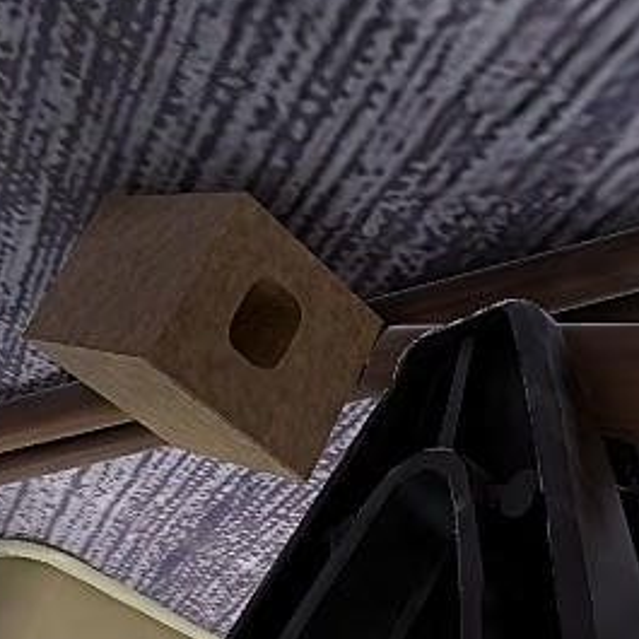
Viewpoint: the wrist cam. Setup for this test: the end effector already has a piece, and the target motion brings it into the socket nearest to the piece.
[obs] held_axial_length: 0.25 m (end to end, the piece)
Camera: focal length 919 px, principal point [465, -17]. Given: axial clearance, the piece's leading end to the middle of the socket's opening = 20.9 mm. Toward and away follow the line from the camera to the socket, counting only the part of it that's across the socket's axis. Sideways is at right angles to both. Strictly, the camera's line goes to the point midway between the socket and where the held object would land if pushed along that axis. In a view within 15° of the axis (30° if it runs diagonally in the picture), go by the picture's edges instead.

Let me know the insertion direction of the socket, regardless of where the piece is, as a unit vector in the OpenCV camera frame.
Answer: [-0.76, 0.17, 0.63]

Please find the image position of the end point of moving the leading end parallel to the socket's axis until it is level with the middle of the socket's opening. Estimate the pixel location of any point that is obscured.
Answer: [259, 351]

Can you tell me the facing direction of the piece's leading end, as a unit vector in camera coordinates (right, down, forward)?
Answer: [-0.66, 0.27, 0.71]

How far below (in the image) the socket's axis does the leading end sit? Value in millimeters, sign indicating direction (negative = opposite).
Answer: +3.0

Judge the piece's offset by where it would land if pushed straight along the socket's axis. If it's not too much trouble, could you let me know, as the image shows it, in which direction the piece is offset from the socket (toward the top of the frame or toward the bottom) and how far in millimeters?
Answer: Toward the bottom of the frame, 3.0 mm

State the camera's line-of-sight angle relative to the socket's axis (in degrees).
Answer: 38

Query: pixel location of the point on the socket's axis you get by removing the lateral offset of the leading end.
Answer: [400, 337]

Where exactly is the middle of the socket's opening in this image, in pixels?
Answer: [266, 322]

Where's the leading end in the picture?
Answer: [394, 371]

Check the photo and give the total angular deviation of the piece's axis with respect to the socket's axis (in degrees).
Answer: 9
